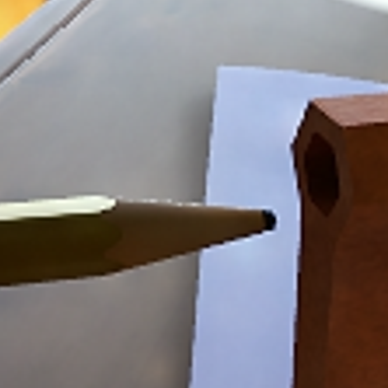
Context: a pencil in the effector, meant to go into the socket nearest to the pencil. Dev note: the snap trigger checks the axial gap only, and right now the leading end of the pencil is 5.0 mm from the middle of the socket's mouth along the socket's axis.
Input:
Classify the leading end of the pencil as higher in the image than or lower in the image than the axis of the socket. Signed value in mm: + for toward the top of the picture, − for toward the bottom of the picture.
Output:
-3.9
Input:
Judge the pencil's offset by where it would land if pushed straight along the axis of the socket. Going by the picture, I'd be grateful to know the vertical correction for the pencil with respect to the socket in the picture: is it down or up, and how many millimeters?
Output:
Up, 3.9 mm
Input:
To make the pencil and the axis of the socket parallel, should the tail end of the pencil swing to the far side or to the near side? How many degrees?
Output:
10° to the near side
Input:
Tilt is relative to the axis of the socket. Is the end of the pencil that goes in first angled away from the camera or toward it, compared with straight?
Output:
toward
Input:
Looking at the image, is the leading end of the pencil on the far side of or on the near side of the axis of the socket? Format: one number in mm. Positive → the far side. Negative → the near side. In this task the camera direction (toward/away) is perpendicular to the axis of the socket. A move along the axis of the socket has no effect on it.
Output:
1.1
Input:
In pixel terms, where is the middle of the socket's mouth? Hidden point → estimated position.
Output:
[321, 174]
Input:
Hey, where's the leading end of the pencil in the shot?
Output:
[277, 219]
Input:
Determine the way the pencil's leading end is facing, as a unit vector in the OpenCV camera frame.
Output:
[0.93, -0.13, 0.34]
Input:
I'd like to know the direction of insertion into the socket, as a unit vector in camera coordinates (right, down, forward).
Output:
[0.86, -0.18, 0.49]
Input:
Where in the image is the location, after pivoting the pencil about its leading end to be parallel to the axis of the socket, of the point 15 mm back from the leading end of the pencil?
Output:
[130, 239]
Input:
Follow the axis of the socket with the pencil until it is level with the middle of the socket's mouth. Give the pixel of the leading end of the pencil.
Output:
[322, 213]
